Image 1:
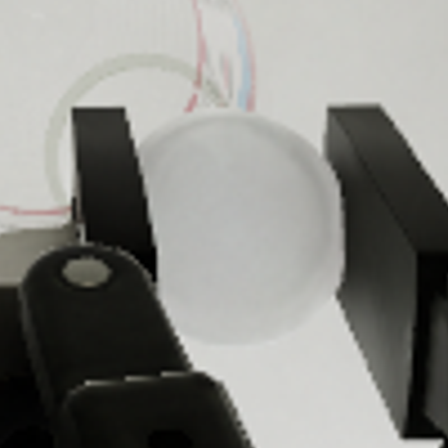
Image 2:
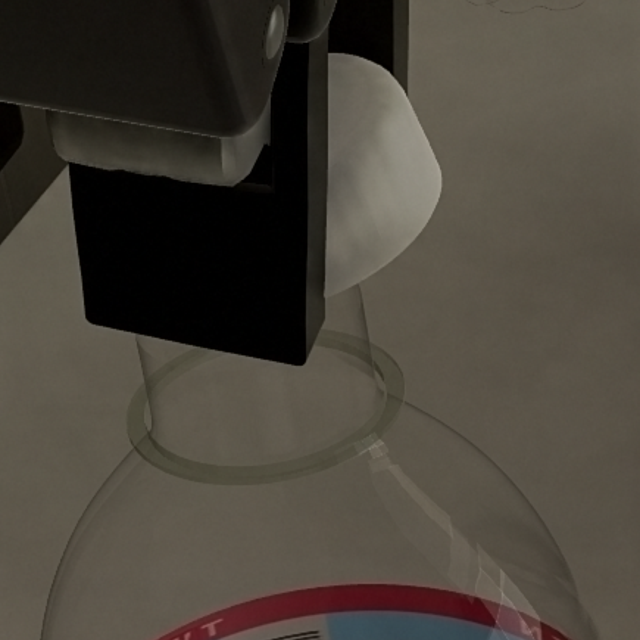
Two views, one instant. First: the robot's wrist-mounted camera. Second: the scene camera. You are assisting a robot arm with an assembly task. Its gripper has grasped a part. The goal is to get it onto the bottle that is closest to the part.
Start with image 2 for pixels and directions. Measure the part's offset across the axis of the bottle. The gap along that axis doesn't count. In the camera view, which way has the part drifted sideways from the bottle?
To the right
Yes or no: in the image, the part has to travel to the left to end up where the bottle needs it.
Yes
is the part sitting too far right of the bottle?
yes
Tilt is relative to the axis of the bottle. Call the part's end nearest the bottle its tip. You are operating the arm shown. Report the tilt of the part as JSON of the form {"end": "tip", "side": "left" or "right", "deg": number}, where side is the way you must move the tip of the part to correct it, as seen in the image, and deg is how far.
{"end": "tip", "side": "left", "deg": 13}
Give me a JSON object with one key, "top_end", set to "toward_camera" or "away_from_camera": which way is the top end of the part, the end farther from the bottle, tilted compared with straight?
{"top_end": "toward_camera"}
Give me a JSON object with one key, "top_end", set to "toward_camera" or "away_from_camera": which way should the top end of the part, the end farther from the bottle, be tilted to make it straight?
{"top_end": "away_from_camera"}
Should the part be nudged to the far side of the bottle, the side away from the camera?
No
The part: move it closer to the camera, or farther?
Closer
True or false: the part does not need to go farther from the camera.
True
